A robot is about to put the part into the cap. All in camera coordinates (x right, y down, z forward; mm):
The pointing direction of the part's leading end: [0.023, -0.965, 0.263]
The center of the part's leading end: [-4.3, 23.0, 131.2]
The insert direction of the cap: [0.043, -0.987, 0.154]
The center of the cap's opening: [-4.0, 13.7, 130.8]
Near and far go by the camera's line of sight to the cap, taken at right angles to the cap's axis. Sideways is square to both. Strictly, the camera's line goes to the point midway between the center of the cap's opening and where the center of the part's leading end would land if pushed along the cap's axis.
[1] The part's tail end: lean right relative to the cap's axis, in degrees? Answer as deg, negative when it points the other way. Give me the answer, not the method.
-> +1
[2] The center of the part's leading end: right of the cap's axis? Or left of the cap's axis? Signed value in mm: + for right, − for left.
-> +0.1
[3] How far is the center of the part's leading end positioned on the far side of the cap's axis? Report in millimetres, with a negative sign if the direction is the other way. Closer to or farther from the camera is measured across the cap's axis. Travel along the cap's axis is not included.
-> +1.8
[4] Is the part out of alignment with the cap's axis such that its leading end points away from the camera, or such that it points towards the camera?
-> Away
